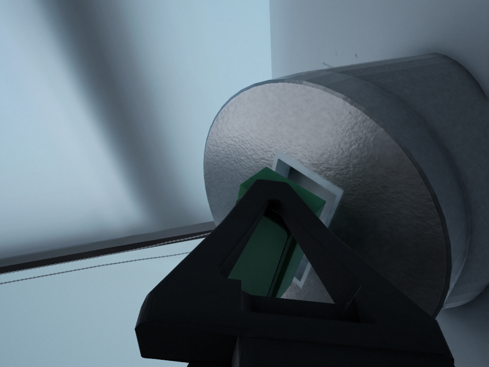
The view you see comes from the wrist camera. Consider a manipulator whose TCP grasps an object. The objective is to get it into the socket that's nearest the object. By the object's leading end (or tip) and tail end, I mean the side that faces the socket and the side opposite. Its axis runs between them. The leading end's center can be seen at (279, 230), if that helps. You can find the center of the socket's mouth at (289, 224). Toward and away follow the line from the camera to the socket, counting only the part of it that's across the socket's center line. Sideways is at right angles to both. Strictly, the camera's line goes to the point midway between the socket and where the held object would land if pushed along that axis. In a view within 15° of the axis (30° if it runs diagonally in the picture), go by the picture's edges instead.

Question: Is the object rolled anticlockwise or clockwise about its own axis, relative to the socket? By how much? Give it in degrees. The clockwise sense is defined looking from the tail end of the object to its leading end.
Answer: 1 degree clockwise
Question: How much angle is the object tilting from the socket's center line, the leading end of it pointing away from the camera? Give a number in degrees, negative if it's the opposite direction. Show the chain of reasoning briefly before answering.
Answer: Leading end at (279, 230)
20 mm back along its center line: (255, 254)
If it were straight, that would be at (251, 250)
The difference has a component of 0.9 px nearer to the camera
At about 1.17 px/mm, that's 0.9 / 1.17 = 0.8 mm
Its tail end leans asin(0.8 / 20) = 2° that way, so its leading end points further from the camera
Final answer: 2
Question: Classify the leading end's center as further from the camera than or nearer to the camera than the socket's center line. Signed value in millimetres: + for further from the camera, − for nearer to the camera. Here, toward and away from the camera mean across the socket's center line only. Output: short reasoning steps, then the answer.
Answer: Leading end at (279, 230), socket at (289, 224)
Gap along the axis ≈ 15.4 mm
Pushed straight in, it lands at (297, 217)
Its miss has a component of 10.1 px nearer to the camera
Scale that way ≈ 1.23 px/mm
Offset = 10.1 / 1.23 = 8.2 mm
Final answer: -8.2
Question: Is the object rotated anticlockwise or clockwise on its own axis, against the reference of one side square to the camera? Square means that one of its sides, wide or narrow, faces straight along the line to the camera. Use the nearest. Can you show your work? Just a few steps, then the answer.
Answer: Across its leading end, its midline runs from (254, 214) to (306, 248)
Square to the camera, that would run from (257, 208) to (302, 254)
So it's rolled about 19° anticlockwise
Final answer: anticlockwise
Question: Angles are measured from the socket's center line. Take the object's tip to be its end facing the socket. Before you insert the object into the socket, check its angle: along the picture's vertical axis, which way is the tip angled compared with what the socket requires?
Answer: Up
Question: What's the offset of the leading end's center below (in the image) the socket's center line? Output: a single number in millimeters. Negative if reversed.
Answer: -0.3
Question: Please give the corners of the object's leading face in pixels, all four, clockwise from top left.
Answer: (265, 166), (326, 201), (290, 285), (245, 251)
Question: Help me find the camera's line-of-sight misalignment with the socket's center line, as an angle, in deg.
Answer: 49
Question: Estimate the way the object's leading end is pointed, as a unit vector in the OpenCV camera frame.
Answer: [0.62, -0.43, 0.66]
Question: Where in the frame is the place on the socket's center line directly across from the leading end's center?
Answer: (271, 237)
